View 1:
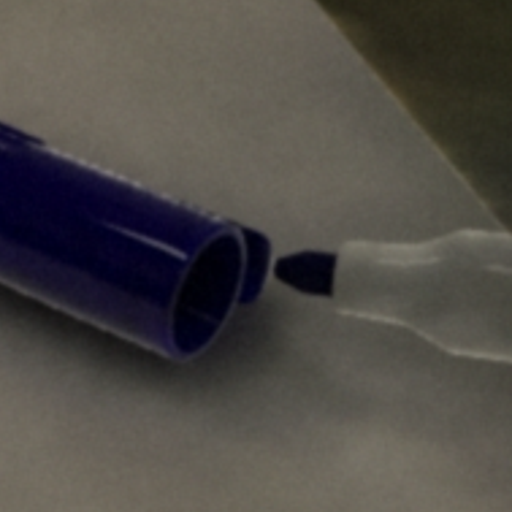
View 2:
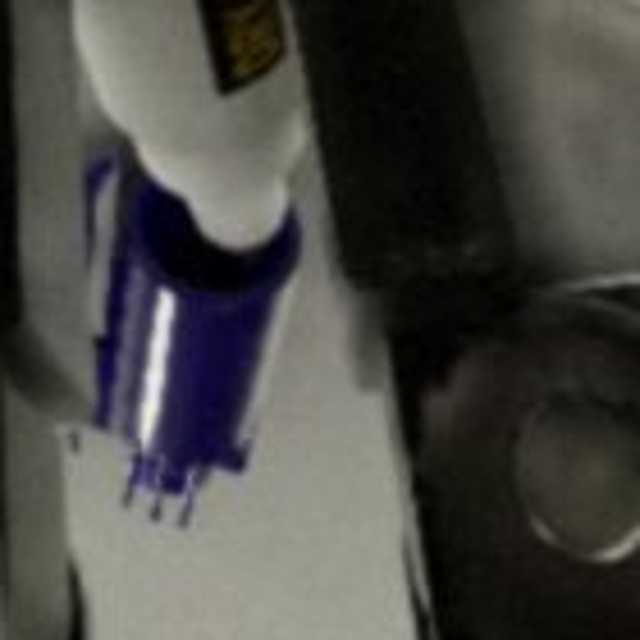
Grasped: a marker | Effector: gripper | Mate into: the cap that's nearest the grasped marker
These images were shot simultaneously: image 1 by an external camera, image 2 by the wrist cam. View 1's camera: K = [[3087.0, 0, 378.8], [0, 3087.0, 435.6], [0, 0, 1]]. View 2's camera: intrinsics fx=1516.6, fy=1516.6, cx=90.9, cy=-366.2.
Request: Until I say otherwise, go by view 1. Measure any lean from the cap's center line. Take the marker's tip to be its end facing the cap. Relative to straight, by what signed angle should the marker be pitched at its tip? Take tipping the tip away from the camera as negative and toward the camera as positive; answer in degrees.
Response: -7°
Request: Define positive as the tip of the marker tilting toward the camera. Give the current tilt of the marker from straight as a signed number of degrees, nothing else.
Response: 7
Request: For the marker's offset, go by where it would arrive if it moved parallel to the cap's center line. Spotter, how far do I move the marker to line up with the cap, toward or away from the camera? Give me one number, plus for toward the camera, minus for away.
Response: -6.1 mm
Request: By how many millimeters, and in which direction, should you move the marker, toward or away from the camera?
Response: 6.1 mm away from the camera
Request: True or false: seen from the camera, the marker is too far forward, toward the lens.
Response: True
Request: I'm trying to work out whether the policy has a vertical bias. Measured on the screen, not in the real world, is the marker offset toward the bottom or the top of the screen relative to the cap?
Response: Top
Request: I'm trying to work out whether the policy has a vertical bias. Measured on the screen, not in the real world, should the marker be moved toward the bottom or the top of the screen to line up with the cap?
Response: Bottom
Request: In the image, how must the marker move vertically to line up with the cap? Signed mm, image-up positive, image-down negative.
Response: -5.1 mm
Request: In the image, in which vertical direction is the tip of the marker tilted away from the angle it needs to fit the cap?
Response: Down
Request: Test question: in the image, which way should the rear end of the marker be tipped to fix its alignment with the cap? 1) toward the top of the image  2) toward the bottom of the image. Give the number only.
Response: 2
